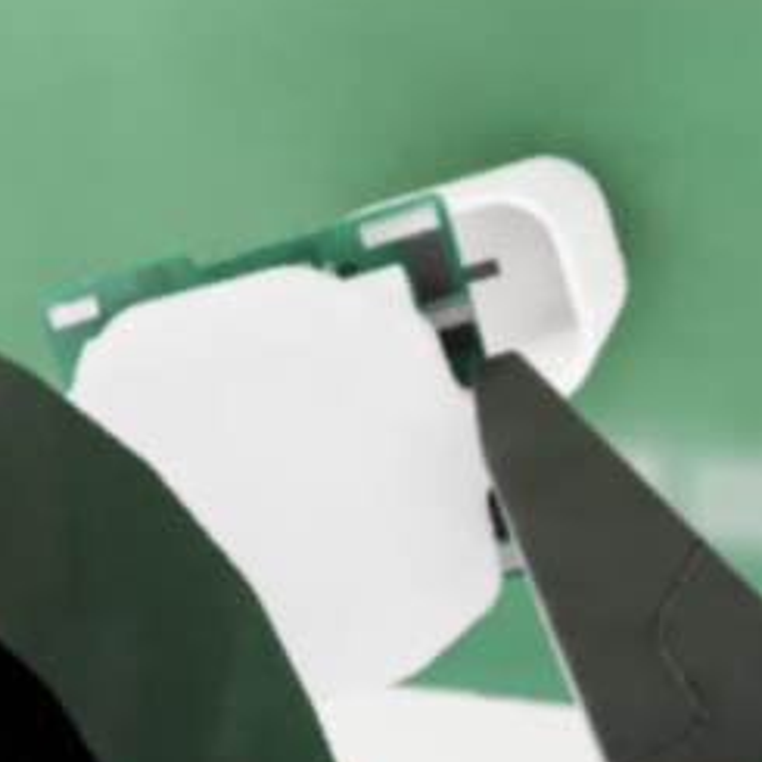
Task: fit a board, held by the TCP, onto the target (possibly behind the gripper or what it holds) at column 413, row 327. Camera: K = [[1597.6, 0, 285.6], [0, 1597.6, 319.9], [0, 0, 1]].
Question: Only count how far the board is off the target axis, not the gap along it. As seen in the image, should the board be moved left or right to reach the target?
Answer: Left
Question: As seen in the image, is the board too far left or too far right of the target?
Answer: Too far right
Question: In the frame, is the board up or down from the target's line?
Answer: It's up from the line in the frame.
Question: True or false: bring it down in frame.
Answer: True
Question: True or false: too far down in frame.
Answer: False
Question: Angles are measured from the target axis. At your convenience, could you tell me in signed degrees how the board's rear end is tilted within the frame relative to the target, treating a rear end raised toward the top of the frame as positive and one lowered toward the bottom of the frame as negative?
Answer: -7°
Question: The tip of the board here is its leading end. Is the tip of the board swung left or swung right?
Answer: It's swung left.
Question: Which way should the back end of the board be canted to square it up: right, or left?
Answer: It should be canted left.
